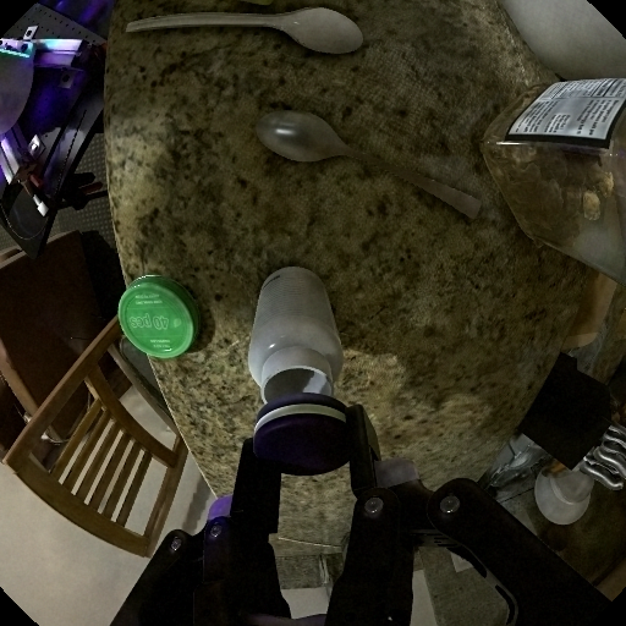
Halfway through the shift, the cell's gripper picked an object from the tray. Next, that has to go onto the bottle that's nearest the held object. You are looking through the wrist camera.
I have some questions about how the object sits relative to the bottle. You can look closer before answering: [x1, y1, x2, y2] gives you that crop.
[220, 330, 370, 480]
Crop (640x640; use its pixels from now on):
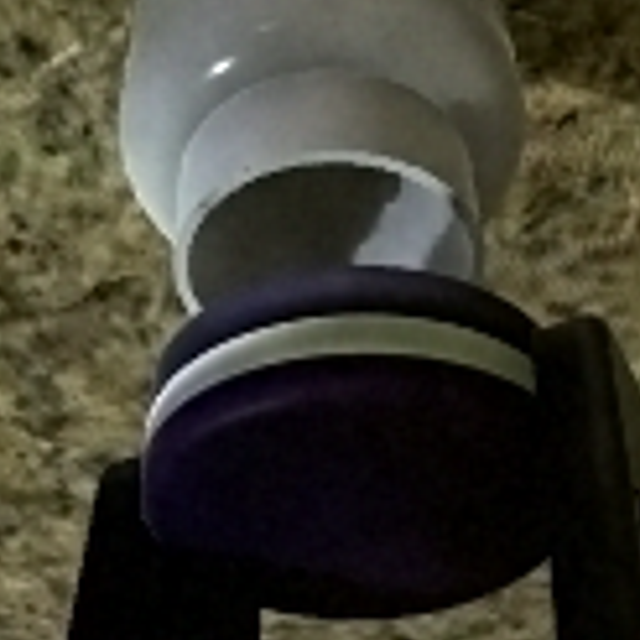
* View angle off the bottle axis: 45°
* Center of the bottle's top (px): (330, 271)
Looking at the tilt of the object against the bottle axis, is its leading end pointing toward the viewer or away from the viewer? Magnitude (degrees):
1° toward
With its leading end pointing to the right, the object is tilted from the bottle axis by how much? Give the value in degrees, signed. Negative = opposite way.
2
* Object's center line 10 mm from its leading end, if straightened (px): (366, 487)
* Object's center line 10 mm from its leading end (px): (362, 488)
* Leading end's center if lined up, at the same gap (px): (337, 408)
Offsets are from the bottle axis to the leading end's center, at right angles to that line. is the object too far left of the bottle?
no
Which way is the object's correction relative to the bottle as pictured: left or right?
Left
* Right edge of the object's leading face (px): (565, 393)
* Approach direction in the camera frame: [-0.08, -0.48, 0.87]
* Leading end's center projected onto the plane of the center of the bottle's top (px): (349, 267)
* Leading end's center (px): (359, 404)
